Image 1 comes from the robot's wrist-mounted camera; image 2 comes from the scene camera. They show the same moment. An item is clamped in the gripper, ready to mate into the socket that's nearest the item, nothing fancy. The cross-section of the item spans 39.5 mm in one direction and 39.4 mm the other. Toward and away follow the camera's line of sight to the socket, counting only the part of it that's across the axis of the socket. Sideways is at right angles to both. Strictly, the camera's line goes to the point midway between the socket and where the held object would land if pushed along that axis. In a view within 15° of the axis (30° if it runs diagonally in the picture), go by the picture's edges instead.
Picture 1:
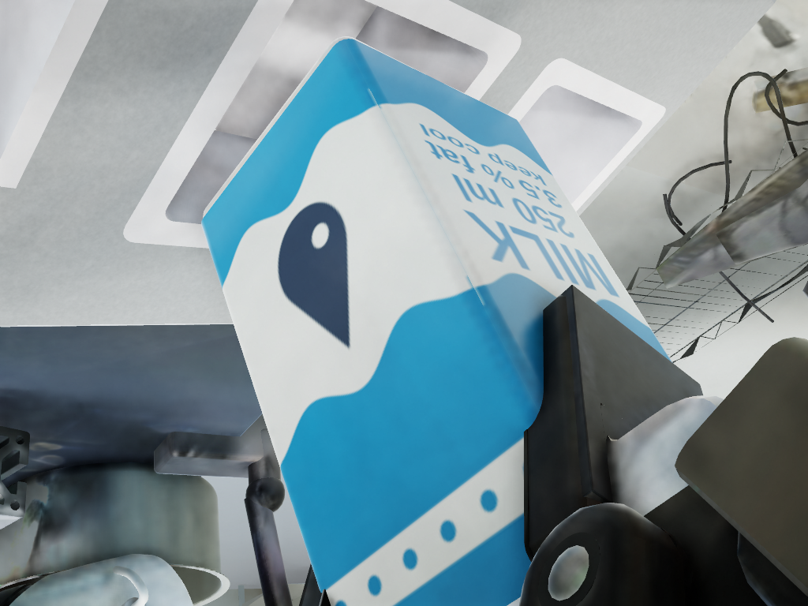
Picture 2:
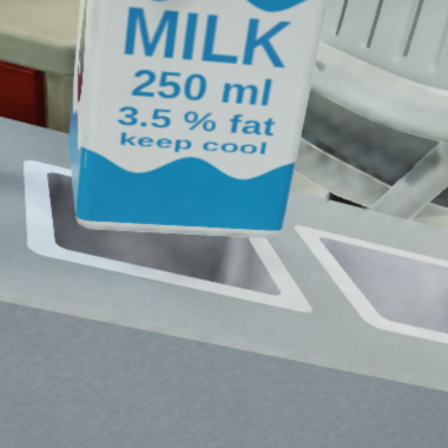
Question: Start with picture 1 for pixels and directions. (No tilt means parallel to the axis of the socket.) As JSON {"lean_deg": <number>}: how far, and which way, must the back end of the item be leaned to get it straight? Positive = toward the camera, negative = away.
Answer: {"lean_deg": -7}
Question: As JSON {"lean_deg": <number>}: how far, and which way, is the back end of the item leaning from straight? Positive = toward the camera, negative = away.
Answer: {"lean_deg": 7}
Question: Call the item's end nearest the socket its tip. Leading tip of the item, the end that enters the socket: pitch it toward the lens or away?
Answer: Toward the lens
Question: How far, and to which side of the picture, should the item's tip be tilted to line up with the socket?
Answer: 9° to the left
